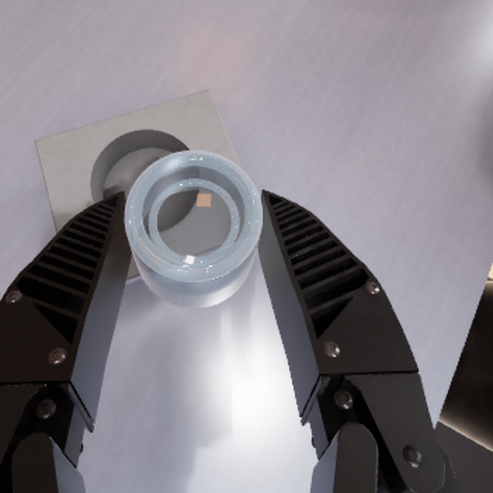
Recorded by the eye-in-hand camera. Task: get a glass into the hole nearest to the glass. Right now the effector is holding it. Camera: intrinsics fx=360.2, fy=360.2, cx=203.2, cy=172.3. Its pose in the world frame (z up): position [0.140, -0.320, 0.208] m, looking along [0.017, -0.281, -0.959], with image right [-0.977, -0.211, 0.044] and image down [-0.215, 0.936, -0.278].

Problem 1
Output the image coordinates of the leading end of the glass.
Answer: (194, 244)
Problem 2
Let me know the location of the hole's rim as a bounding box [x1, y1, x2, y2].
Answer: [90, 129, 199, 234]
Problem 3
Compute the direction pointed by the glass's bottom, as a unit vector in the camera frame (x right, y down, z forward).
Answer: [-0.02, 0.44, 0.90]
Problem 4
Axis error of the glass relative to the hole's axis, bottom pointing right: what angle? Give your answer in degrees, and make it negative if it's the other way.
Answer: 2
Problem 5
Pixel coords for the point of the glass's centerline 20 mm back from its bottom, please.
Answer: (194, 230)
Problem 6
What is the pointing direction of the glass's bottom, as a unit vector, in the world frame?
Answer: [-0.06, 0.16, -0.98]
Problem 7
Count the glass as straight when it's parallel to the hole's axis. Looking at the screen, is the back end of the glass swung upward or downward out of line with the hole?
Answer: upward
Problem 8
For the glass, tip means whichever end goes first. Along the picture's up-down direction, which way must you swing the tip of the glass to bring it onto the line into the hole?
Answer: Upward
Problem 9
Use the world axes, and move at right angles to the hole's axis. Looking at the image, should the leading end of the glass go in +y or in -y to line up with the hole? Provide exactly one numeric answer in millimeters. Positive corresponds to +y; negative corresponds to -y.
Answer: -25.4
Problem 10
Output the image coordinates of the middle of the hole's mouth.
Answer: (145, 180)
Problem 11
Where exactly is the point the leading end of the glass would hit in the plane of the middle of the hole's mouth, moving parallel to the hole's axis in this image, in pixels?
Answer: (194, 247)
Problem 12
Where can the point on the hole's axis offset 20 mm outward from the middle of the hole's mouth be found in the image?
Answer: (140, 167)
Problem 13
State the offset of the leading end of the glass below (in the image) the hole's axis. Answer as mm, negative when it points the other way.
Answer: 31.0
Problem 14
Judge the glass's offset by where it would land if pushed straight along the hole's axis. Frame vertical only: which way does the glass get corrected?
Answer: Toward the top
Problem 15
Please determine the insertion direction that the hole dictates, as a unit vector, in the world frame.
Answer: [0.00, 0.00, -1.00]
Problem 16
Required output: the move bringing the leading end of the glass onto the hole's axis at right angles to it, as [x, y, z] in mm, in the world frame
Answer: [29.1, -25.4, 0.0]
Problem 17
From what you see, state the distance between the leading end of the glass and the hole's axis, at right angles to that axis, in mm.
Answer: 38.6
